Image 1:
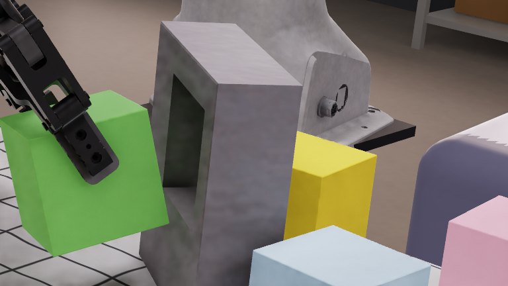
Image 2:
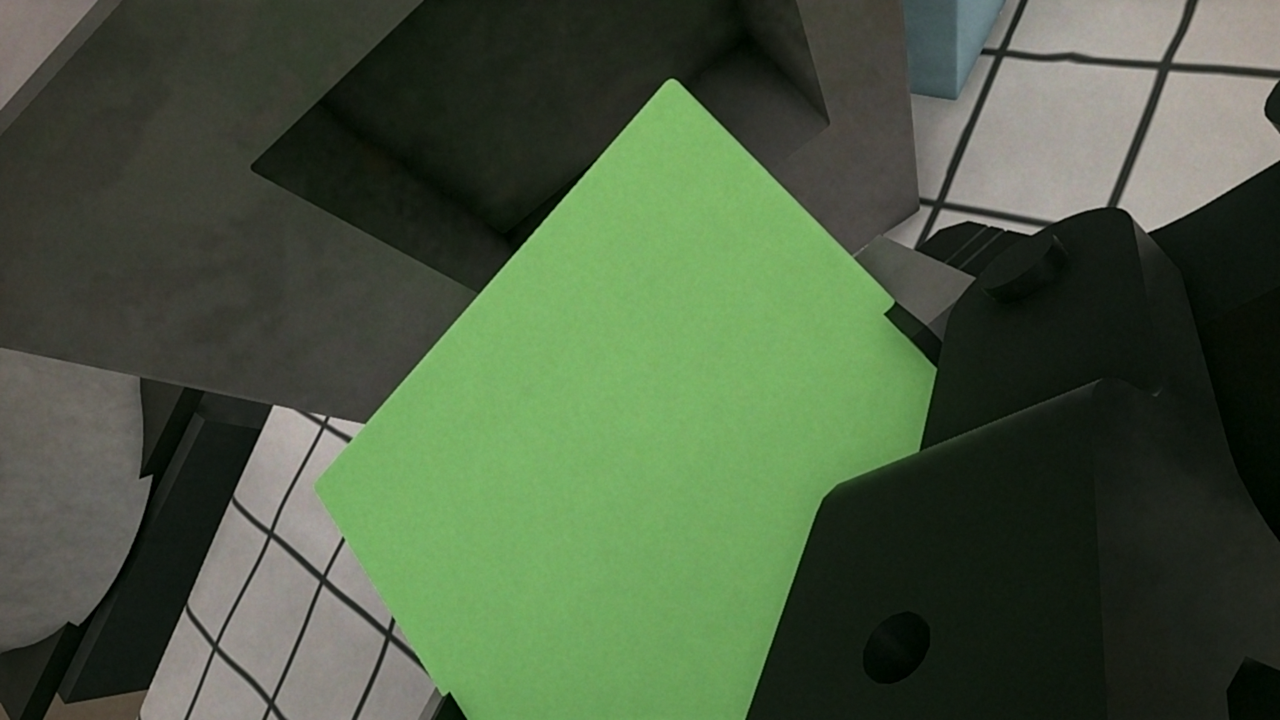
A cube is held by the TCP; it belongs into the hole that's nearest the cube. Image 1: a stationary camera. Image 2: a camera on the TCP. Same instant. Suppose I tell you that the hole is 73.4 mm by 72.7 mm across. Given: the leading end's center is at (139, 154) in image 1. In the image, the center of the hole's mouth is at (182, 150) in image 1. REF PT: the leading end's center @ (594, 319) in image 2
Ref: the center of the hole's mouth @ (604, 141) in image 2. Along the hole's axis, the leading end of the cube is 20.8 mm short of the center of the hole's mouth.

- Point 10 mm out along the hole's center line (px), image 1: (165, 150)
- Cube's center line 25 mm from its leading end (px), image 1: (99, 165)
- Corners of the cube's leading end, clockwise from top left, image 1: (110, 89), (147, 108), (169, 223), (131, 197)
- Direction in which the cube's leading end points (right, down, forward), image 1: [0.91, -0.25, 0.33]
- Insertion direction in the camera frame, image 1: [0.95, 0.01, 0.30]
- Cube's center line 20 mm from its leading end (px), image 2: (669, 409)
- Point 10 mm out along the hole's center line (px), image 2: (630, 181)
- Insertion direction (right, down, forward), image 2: [-0.44, -0.78, 0.44]
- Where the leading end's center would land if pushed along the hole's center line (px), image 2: (548, 233)
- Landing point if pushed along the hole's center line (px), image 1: (173, 155)
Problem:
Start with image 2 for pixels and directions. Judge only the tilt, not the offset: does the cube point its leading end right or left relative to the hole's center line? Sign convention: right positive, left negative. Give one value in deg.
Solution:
-10
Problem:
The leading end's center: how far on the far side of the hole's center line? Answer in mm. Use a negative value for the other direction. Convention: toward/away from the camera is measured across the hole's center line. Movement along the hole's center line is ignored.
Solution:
13
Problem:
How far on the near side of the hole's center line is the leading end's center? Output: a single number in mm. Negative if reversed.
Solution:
-13
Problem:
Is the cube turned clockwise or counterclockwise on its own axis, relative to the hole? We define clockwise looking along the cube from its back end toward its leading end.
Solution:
Counterclockwise
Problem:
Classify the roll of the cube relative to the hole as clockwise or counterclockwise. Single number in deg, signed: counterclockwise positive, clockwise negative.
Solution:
7
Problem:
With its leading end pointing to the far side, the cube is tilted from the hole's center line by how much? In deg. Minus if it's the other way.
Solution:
-12
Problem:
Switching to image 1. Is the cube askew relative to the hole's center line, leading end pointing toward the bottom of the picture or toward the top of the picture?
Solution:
Up
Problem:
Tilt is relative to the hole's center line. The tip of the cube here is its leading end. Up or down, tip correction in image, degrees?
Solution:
Down 15°
